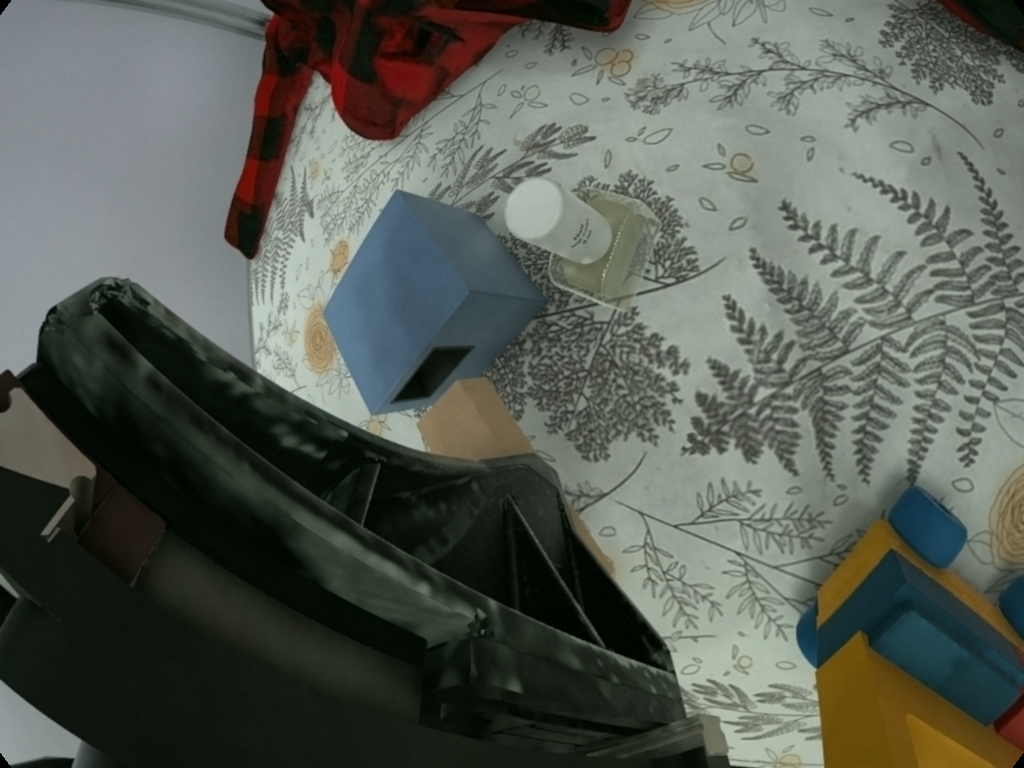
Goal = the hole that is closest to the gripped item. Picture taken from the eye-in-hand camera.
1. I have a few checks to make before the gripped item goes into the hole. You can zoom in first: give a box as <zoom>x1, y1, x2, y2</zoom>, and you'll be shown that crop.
<zoom>320, 320, 550, 550</zoom>
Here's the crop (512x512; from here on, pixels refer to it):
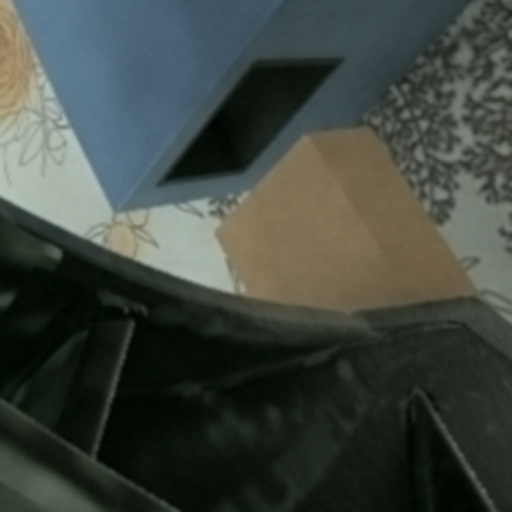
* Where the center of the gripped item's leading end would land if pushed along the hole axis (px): (237, 92)
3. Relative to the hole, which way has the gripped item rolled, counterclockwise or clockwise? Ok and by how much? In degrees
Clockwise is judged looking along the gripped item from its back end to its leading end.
1.2° clockwise
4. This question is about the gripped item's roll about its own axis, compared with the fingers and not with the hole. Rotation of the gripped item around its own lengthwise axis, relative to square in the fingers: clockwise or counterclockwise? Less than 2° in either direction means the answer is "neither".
Counterclockwise
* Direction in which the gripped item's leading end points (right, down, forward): [-0.53, -0.80, 0.29]
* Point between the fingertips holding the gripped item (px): (372, 342)
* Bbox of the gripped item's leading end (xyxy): [211, 124, 371, 232]
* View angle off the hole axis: 66.1°
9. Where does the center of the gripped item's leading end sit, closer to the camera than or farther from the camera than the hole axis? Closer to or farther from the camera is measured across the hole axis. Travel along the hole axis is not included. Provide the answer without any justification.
Closer
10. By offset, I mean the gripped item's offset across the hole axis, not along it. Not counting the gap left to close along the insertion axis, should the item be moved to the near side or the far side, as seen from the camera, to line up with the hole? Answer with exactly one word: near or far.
far
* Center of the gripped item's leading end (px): (290, 179)
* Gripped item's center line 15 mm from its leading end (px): (341, 262)
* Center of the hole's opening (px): (249, 122)
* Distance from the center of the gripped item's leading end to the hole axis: 0.0124 m
